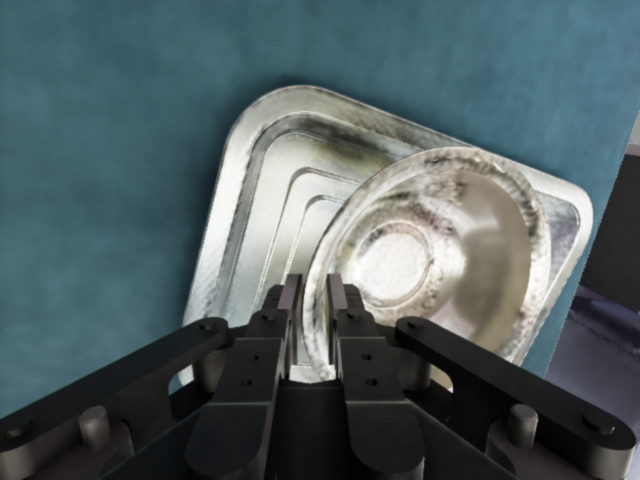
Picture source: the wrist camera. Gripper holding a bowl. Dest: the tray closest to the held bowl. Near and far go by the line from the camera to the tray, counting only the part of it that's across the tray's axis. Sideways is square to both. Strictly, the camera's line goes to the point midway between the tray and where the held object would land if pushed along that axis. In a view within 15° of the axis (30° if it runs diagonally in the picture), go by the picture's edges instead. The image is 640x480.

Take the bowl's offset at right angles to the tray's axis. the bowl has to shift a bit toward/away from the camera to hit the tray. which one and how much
away, 28.4 mm
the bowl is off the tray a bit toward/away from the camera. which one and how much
toward, 28.4 mm
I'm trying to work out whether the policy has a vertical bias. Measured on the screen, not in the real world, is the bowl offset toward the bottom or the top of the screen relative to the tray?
Top
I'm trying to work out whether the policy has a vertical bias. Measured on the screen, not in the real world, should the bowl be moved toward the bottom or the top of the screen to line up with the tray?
Bottom
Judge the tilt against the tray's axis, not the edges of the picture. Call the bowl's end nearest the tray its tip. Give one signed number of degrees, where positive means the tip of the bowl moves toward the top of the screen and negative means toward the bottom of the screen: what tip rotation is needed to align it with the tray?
6
